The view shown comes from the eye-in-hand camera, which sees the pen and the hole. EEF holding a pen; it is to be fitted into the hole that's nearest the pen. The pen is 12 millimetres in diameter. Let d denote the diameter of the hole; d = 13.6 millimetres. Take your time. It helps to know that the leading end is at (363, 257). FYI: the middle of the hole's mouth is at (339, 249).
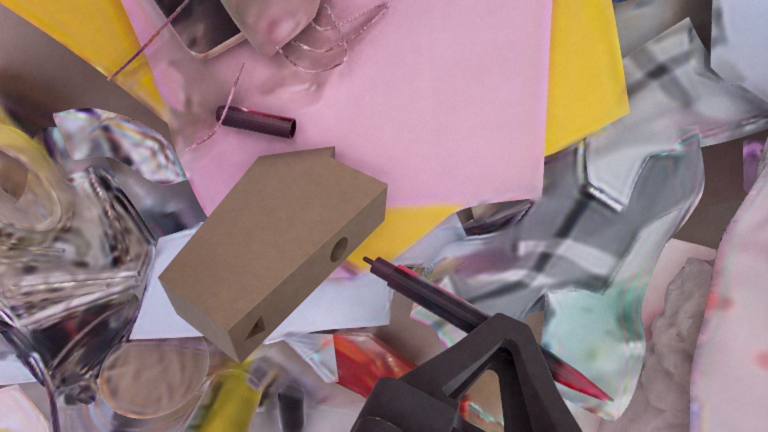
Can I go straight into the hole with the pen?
Not yet. Shift the pen 2 mm down in the image and 6 mm towards the camera. Then guide it straight in.
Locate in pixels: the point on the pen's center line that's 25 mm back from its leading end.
(407, 282)
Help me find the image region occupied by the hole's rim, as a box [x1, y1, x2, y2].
[330, 236, 347, 262]
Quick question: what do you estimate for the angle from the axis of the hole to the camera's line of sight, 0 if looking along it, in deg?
65
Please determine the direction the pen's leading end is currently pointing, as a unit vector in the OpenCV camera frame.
[-0.83, -0.43, 0.36]
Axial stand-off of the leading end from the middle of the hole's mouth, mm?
10 mm
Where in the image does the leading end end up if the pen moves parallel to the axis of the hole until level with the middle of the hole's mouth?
(345, 248)
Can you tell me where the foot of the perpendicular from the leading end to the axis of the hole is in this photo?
(356, 259)
